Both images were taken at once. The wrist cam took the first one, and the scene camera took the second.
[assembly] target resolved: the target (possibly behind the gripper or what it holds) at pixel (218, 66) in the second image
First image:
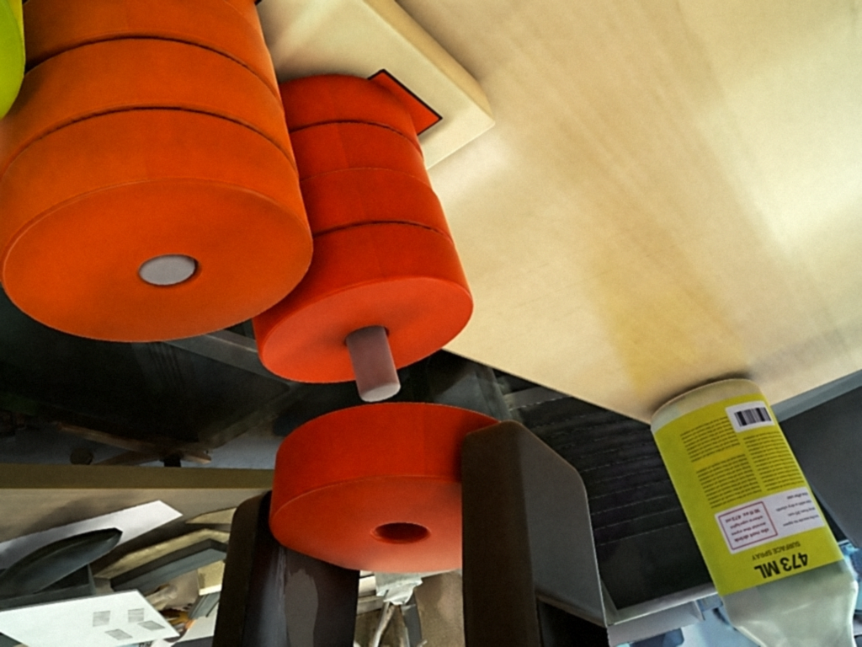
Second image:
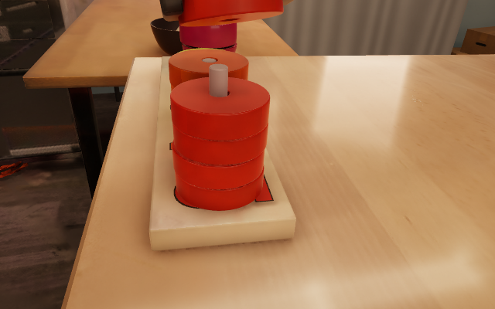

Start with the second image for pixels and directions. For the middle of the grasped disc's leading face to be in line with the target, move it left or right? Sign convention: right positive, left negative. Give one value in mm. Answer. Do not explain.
-4.5

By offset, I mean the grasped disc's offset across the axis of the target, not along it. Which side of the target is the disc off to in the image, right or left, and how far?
Right, 4.5 mm
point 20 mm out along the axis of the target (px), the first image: [411, 513]
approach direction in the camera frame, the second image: [-0.04, 0.86, 0.52]
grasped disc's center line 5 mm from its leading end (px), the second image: [229, 4]
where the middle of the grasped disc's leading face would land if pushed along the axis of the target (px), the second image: [230, 60]

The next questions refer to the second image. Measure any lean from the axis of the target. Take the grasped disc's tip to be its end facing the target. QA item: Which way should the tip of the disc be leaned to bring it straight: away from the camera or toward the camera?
The tip should be leaned 16° away from the camera.

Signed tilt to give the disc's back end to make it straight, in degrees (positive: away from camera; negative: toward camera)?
-16°
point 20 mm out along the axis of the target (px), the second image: [218, 6]
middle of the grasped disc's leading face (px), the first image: [405, 463]

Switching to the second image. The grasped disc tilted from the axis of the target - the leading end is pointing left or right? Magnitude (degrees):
right, 8°

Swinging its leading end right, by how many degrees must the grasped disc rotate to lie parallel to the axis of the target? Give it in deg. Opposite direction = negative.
-8
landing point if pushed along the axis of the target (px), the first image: [381, 373]
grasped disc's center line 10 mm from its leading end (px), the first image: [404, 530]
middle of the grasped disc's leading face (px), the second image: [231, 19]

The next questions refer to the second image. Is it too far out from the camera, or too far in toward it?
Too far out from the camera, 7.4 mm.
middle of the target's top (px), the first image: [380, 393]
